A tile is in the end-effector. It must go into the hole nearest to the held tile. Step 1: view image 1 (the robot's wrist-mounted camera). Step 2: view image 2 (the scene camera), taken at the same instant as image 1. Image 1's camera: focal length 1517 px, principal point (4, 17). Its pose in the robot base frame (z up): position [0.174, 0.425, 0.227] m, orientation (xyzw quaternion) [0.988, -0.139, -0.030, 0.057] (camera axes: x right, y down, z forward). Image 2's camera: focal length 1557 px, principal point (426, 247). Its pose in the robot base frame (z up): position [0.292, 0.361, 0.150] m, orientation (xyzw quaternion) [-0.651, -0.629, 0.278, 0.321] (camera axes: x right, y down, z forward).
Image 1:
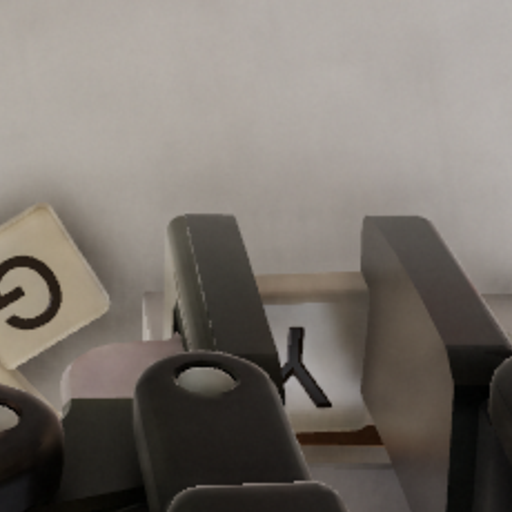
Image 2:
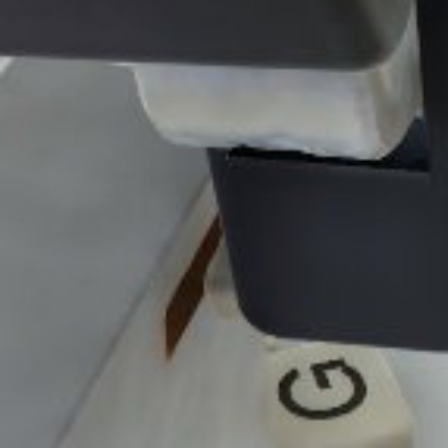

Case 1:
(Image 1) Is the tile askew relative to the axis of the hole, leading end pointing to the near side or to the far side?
far side
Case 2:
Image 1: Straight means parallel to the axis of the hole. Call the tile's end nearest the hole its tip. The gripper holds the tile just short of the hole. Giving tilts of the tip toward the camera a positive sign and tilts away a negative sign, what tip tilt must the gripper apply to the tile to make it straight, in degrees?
+16°
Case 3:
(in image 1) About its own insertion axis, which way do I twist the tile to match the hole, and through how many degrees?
Clockwise, through 5 degrees.
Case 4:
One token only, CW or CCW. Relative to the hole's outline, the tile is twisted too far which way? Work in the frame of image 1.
CCW
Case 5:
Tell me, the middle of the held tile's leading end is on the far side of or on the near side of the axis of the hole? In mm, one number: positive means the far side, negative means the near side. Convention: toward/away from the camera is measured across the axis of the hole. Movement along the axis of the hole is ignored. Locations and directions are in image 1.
-1.8
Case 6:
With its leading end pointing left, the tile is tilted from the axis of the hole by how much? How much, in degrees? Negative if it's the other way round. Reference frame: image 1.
3
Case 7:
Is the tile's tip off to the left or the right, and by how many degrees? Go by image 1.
The left, 3°
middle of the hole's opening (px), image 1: (317, 434)
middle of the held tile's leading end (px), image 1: (282, 424)
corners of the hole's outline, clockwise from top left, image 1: (226, 423), (401, 425), (412, 445), (232, 443)
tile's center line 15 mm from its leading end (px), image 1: (290, 315)
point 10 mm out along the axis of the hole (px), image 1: (319, 351)
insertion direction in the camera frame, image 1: [0.01, 0.99, 0.12]
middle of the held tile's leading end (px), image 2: (235, 230)
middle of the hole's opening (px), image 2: (204, 265)
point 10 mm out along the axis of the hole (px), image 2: (308, 284)
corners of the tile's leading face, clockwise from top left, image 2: (256, 146), (271, 182), (212, 320), (195, 284)
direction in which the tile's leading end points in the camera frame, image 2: [-0.95, 0.04, 0.32]
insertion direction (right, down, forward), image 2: [-0.97, -0.17, 0.14]
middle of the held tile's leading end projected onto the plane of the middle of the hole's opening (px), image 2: (218, 227)
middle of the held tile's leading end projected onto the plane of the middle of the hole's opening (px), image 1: (282, 438)
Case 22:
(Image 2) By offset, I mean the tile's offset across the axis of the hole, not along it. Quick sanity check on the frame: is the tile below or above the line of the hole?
Above
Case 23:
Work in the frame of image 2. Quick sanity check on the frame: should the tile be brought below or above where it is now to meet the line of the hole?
Below
